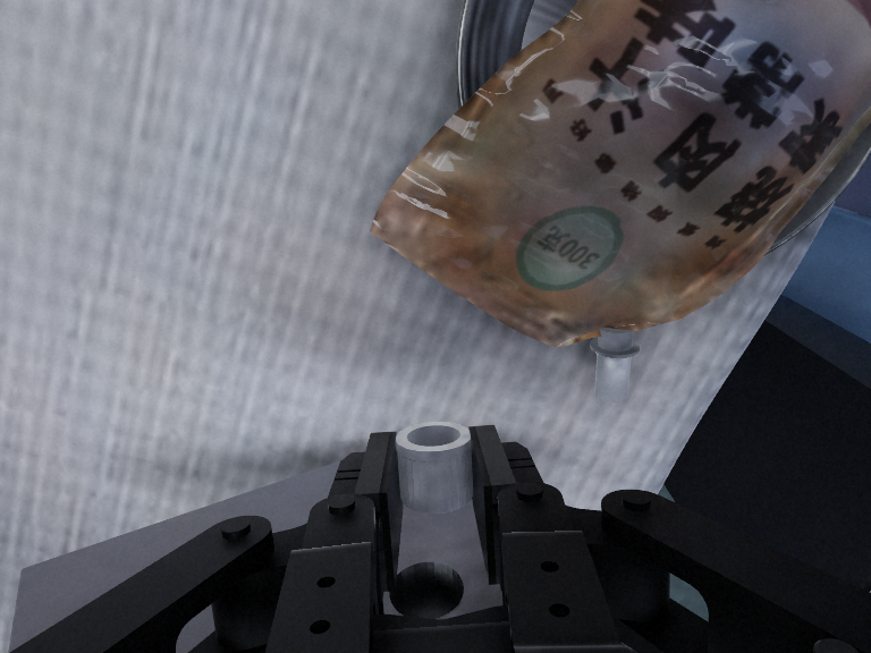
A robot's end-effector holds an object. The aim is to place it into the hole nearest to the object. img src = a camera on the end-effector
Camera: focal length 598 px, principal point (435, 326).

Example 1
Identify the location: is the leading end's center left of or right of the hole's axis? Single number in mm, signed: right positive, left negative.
5

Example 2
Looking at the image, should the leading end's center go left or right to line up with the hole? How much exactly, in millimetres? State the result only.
5 mm left

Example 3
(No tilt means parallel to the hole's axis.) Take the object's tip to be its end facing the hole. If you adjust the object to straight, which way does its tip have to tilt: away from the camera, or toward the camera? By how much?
Away from the camera, 9 degrees

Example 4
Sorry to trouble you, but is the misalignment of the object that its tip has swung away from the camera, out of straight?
No

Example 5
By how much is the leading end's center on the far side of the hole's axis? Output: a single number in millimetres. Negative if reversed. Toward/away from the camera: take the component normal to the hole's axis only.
3

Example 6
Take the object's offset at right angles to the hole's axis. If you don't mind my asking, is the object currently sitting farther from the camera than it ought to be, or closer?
farther

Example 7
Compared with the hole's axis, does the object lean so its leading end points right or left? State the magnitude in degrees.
1° left
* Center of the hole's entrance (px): (426, 589)
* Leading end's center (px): (437, 496)
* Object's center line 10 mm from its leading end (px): (435, 459)
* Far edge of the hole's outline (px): (424, 562)
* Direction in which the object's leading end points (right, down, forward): [0.05, 0.98, 0.21]
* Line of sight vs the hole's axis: 45°
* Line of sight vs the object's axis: 62°
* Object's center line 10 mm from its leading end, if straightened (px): (434, 463)
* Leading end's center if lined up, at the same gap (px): (419, 506)
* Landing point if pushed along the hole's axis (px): (443, 578)
